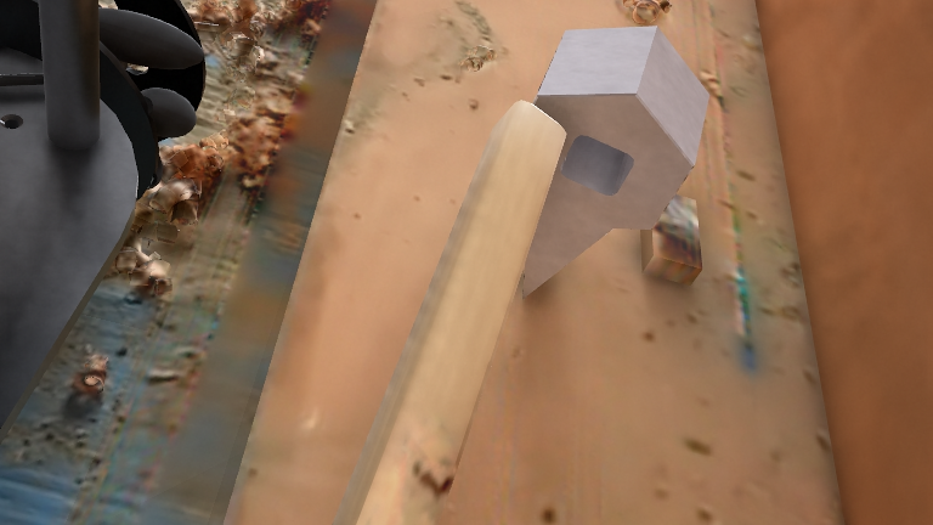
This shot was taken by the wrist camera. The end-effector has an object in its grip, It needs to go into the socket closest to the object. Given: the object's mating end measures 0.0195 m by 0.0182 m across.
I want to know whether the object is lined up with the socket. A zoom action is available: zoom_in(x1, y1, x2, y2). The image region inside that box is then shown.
zoom_in(400, 0, 780, 380)
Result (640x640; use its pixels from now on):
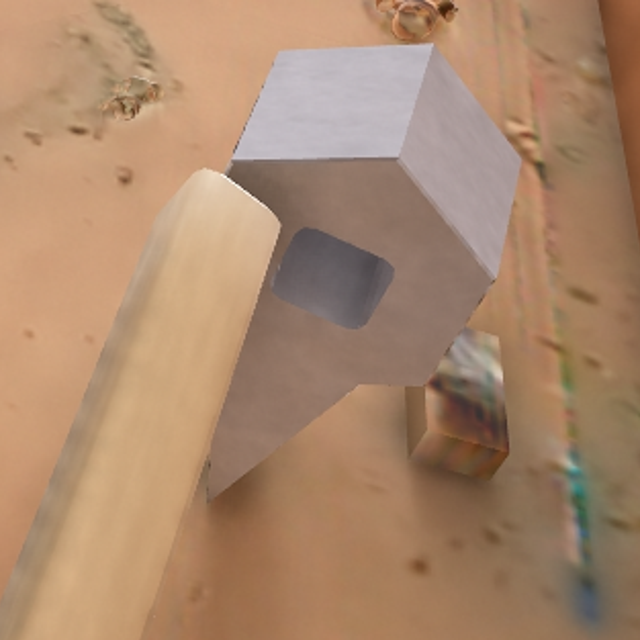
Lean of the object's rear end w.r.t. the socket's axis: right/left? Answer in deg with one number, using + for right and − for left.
2
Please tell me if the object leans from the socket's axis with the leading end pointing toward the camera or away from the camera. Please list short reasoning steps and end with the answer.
If it were straight, the object would be seen about 38° from end-on
It's seen about 34° from end-on
Its rear end leans 38 - 34 = 4° toward the camera, so its leading end points away from the camera
Answer: Away
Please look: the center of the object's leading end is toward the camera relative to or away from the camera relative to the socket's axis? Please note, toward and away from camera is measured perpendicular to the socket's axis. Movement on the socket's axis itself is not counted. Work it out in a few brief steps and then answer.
Leading end at (220, 216), socket at (331, 279)
Gap along the axis ≈ 8.6 mm
Pushed straight in, it lands at (231, 190)
Its miss has a component of 49.9 px toward the camera
Scale that way ≈ 4.16 px/mm
Offset = 49.9 / 4.16 = 12.0 mm
Answer: Toward
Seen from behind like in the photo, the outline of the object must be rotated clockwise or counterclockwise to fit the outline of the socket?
counterclockwise
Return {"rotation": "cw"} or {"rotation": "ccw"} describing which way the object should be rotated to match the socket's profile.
{"rotation": "ccw"}
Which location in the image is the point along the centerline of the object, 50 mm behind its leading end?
(160, 380)
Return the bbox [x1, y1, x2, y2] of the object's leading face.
[156, 158, 285, 271]
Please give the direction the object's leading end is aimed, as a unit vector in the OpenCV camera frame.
[0.24, -0.64, 0.73]
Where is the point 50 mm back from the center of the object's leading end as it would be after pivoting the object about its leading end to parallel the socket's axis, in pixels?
(145, 392)
